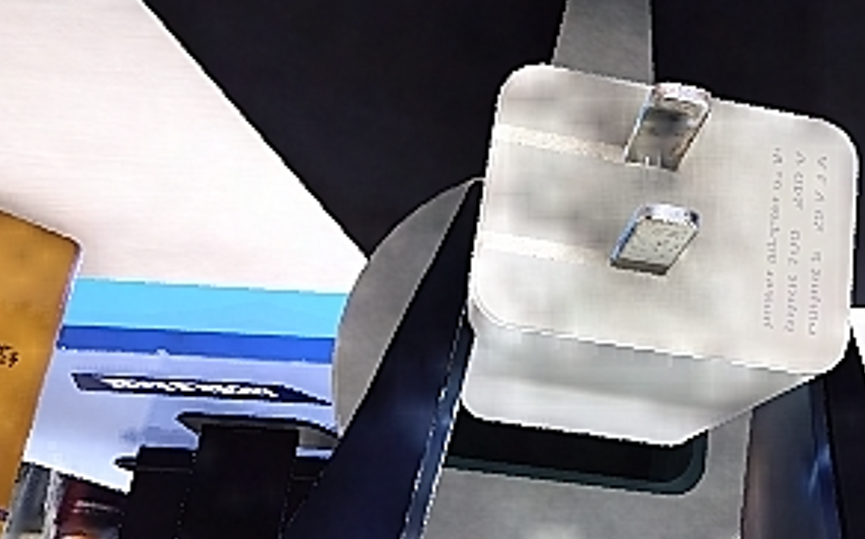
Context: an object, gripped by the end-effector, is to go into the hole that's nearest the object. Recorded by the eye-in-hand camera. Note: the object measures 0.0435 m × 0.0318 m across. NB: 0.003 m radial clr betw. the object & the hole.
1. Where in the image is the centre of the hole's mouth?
(572, 372)
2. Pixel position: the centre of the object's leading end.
(588, 347)
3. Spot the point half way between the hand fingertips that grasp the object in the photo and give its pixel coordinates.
(640, 237)
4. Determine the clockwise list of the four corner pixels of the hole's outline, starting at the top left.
(455, 260), (702, 300), (692, 486), (426, 453)
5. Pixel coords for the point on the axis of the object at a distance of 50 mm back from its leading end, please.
(646, 261)
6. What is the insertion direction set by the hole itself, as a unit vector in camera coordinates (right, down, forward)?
[-0.21, 0.30, 0.93]
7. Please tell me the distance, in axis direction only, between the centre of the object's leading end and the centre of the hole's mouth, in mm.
8.0 mm
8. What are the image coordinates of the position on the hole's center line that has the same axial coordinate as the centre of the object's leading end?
(580, 360)
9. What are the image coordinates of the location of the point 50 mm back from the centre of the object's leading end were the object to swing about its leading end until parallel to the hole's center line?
(660, 232)
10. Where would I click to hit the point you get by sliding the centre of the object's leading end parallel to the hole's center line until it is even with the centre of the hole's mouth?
(580, 360)
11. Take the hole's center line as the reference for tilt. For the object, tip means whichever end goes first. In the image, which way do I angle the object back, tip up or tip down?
Tip down
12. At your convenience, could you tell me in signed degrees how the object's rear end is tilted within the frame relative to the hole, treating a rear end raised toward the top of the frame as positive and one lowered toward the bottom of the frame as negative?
-5°
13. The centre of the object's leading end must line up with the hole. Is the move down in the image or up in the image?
down
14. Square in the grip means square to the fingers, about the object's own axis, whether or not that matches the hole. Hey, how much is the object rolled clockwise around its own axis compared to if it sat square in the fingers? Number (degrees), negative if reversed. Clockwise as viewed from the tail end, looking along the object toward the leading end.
0
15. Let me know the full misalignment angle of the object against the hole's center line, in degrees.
5 degrees
